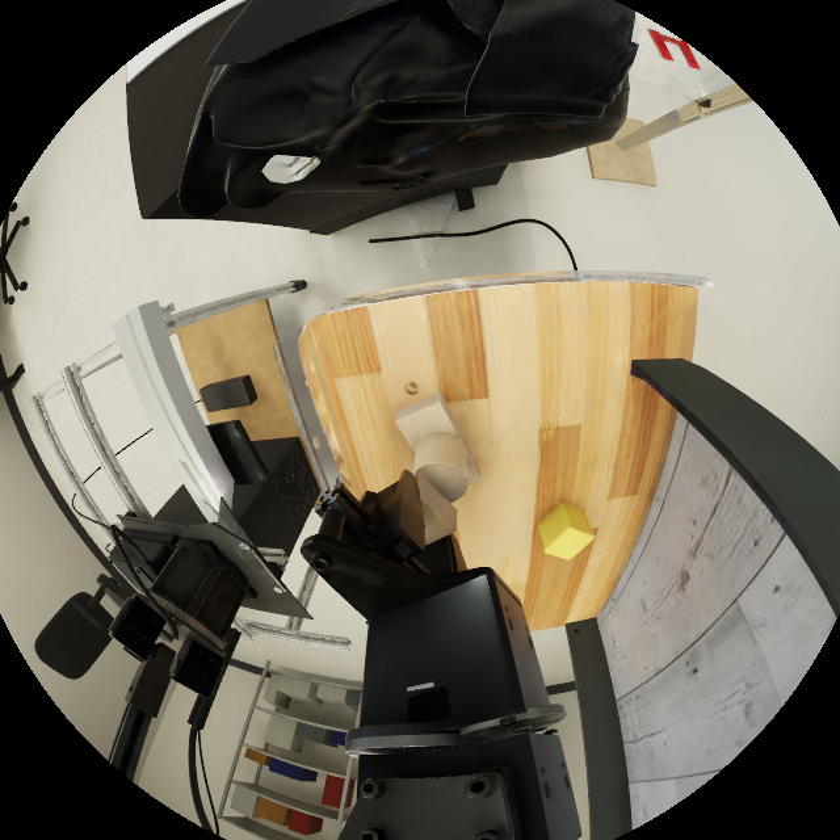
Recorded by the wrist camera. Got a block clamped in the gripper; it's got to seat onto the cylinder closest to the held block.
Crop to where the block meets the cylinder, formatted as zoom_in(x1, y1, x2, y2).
zoom_in(360, 400, 510, 550)
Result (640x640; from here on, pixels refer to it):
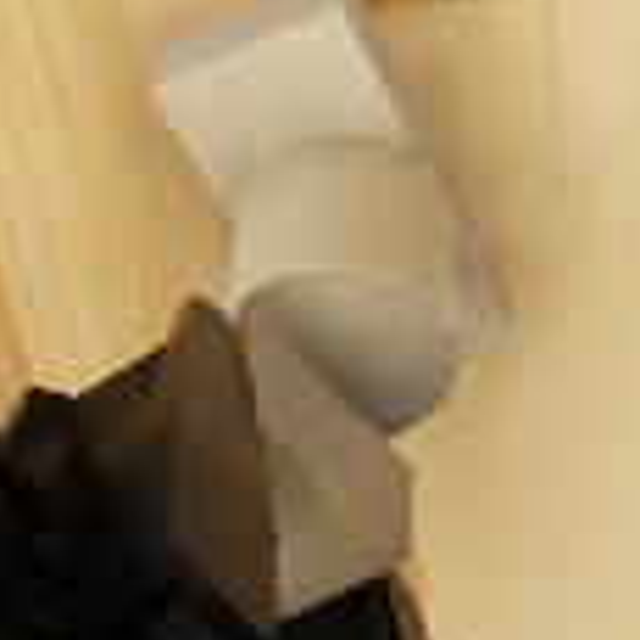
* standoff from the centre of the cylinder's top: 11 mm
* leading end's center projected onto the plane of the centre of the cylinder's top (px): (248, 389)
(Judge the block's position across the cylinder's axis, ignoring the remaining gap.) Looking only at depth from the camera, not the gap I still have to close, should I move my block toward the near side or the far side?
Toward the near side.
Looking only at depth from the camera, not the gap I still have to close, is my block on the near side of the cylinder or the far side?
It's on the far side.
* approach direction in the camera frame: [0.08, -0.47, 0.88]
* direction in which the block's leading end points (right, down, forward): [0.11, -0.47, 0.88]
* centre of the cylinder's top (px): (338, 361)
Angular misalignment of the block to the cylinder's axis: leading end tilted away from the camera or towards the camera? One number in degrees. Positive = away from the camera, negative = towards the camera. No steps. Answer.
0
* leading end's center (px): (240, 450)
